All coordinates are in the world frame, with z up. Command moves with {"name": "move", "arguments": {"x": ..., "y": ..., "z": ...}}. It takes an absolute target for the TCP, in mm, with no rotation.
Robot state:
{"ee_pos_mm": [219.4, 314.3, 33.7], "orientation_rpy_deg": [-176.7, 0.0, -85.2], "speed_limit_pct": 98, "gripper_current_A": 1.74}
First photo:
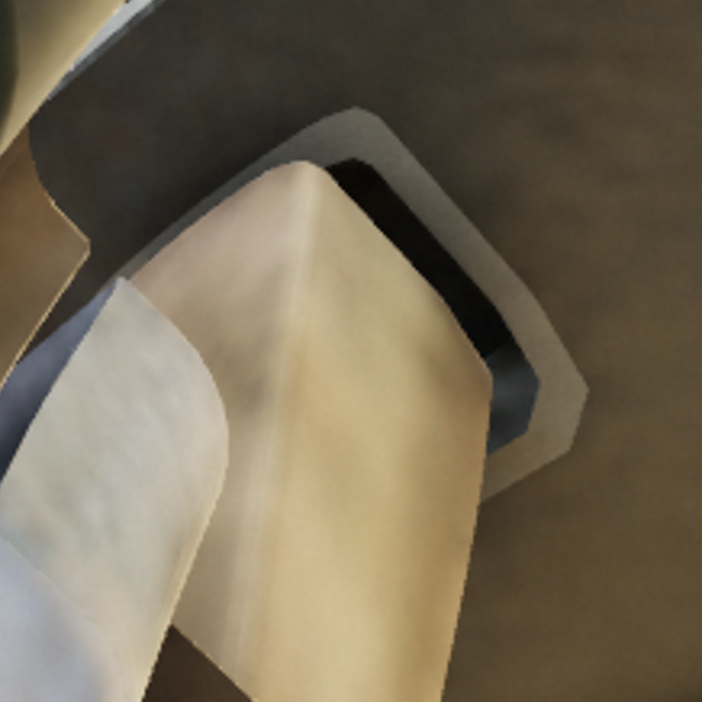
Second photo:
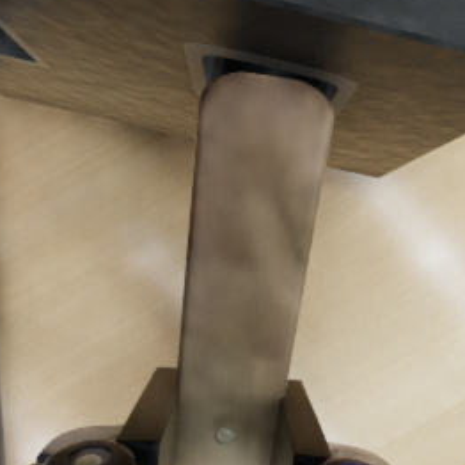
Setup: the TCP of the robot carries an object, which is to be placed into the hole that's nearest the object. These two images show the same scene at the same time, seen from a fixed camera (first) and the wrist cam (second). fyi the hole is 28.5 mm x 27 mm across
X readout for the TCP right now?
219.4 mm
